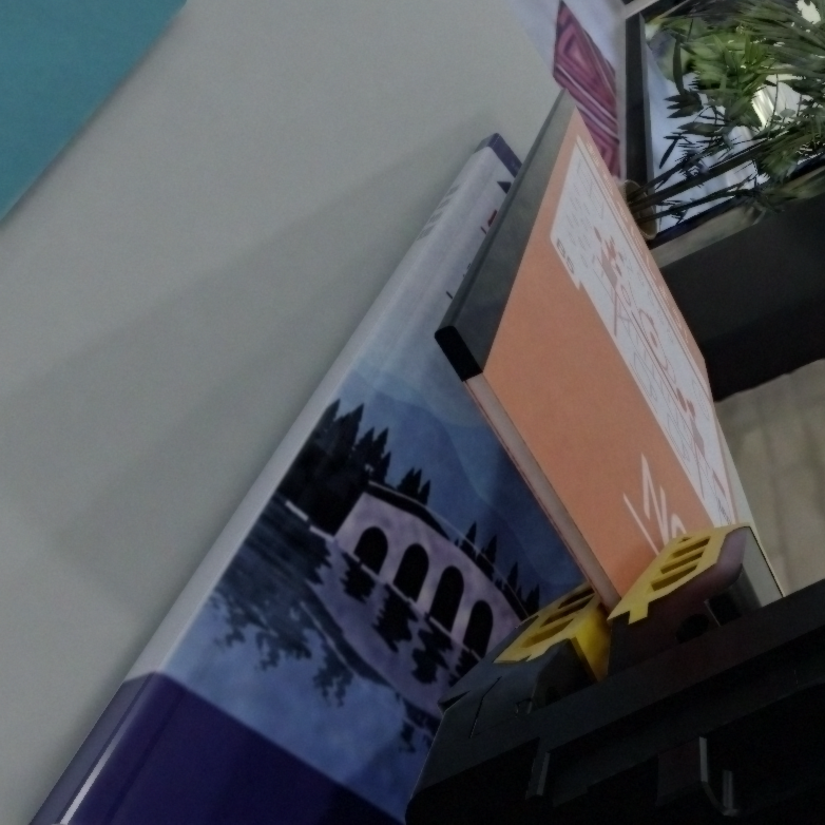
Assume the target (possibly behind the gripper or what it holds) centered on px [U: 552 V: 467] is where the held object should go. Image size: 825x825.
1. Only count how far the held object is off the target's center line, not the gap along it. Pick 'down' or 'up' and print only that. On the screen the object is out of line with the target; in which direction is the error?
up
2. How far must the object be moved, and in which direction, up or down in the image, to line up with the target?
26.2 mm down
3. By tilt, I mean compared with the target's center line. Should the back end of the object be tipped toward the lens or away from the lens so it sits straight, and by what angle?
Toward the lens, 13°
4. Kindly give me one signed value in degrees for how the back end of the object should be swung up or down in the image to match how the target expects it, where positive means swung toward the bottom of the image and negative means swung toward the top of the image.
+2°
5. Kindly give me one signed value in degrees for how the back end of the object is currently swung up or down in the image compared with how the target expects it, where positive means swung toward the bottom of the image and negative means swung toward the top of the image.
-2°
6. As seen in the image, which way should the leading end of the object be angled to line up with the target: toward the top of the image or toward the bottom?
top
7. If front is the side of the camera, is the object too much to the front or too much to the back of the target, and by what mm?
Too much to the back, 7.8 mm.
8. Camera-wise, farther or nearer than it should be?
Farther
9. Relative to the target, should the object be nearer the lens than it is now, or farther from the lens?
Nearer
